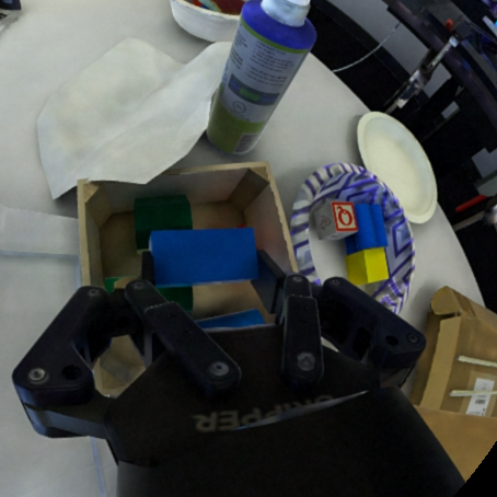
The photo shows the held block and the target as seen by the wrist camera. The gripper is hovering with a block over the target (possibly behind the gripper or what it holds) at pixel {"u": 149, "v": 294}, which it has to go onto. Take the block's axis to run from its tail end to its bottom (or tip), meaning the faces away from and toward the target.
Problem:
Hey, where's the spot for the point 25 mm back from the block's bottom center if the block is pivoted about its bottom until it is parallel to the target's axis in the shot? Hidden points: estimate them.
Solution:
(204, 255)
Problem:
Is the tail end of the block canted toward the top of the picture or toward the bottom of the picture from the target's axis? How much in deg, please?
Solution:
Down, 1°
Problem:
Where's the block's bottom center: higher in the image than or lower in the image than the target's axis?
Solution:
Higher
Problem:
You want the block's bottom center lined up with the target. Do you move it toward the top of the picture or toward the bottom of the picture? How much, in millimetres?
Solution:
Down, 18.2 mm
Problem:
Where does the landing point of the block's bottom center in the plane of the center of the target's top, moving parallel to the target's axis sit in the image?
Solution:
(192, 266)
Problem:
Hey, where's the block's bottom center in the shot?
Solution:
(196, 263)
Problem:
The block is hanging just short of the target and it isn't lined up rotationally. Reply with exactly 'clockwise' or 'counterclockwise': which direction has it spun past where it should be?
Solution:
clockwise
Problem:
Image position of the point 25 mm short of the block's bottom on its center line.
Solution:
(205, 256)
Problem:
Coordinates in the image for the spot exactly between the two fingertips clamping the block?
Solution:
(202, 261)
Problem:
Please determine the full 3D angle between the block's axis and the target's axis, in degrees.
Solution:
2°
